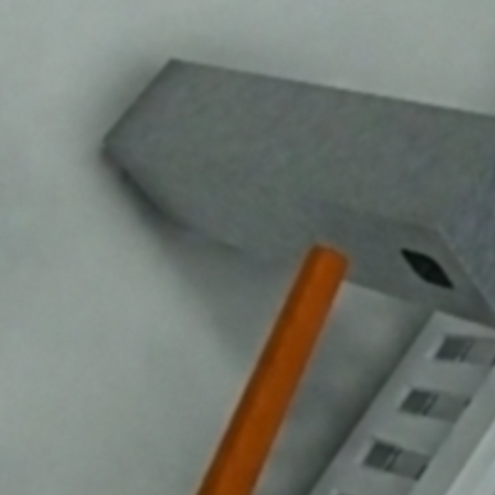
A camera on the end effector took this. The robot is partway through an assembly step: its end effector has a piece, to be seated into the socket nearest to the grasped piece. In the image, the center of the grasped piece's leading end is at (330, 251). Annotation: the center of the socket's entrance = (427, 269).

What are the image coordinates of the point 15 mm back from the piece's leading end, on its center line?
(274, 379)
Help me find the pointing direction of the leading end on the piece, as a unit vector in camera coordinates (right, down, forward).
[0.40, -0.91, 0.13]
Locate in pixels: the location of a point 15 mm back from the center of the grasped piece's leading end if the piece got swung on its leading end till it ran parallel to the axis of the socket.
(247, 359)
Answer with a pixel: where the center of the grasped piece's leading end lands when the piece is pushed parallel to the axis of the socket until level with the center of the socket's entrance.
(363, 209)
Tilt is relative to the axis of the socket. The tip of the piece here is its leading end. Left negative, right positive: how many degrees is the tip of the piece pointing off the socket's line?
-14°
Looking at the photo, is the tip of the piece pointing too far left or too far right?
It's pointing too far left.
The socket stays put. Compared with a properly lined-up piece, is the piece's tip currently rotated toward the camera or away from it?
The tip is rotated 8° toward the camera.
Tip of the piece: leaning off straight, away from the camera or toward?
Toward
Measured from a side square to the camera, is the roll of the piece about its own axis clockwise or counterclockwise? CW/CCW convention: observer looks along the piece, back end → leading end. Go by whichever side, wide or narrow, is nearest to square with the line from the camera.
clockwise
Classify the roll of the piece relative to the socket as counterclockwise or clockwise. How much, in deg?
Unclear from this view: probably between 9° clockwise and 21° counterclockwise. A closer look or another angle would help.
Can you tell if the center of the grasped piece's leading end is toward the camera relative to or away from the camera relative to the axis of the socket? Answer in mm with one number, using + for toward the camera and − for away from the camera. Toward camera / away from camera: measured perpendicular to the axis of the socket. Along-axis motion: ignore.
2.7
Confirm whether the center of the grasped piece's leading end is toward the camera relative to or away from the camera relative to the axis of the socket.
toward
